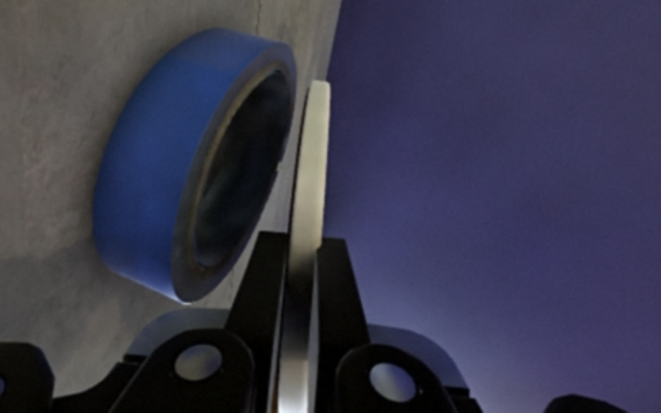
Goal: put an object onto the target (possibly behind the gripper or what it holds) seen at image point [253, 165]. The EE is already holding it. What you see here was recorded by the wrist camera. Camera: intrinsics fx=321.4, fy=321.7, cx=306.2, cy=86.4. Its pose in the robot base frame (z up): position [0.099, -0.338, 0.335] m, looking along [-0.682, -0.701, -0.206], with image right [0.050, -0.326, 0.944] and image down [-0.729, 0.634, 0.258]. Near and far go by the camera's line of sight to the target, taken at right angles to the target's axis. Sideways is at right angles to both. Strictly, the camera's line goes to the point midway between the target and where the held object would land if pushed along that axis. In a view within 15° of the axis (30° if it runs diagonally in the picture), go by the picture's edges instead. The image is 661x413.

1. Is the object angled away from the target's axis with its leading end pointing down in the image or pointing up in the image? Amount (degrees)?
13° down
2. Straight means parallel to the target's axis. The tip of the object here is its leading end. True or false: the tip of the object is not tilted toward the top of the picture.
True
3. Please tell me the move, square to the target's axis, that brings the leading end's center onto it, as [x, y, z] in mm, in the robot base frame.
[10.2, -9.6, 0.0]
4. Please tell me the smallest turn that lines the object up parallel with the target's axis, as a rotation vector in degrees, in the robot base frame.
[-14, -2, 0]
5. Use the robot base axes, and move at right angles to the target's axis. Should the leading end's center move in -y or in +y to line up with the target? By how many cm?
0.96 cm -y
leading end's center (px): (298, 219)
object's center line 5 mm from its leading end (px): (311, 221)
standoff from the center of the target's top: 2.21 cm
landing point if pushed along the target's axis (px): (244, 199)
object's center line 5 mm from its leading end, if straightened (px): (311, 224)
